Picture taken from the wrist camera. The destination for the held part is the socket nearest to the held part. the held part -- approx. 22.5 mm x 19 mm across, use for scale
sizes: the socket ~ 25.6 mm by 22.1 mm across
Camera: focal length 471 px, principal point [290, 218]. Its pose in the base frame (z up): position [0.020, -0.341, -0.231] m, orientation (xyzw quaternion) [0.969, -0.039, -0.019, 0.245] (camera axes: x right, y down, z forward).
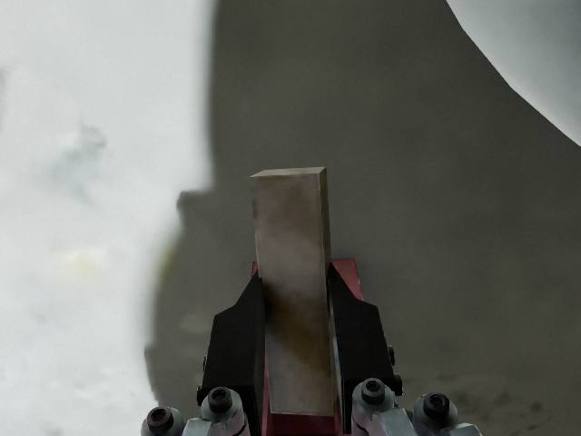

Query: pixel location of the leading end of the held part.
[305, 399]
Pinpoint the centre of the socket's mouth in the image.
[302, 409]
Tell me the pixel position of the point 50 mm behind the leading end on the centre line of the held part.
[296, 269]
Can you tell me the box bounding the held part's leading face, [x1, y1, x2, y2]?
[270, 384, 338, 416]
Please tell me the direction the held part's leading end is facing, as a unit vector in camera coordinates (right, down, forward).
[0.07, 0.98, 0.20]
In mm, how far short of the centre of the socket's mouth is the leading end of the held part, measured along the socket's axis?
4.4 mm
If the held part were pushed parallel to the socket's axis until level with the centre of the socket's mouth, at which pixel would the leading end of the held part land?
[306, 407]
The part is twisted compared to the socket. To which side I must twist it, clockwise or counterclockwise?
Counterclockwise
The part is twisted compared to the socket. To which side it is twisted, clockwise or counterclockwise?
Clockwise
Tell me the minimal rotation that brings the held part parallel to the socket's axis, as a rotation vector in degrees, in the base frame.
[17, -1, -2]
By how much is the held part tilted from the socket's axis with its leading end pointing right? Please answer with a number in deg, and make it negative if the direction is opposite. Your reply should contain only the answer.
1
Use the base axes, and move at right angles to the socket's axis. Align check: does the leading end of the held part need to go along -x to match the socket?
yes
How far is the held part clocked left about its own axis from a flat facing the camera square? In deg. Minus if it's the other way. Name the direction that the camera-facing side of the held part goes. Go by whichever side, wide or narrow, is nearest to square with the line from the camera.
11
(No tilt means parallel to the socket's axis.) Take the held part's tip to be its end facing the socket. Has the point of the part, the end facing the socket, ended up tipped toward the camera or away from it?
Toward the camera
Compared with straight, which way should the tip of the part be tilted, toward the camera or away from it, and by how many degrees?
Away from the camera, 17°
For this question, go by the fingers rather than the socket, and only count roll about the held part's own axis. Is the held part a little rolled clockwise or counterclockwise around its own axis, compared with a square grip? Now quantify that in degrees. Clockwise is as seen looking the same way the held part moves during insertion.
clockwise, 10 degrees
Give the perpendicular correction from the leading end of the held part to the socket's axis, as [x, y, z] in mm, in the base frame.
[-1.6, 0.1, 0.7]
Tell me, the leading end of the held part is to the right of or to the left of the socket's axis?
right
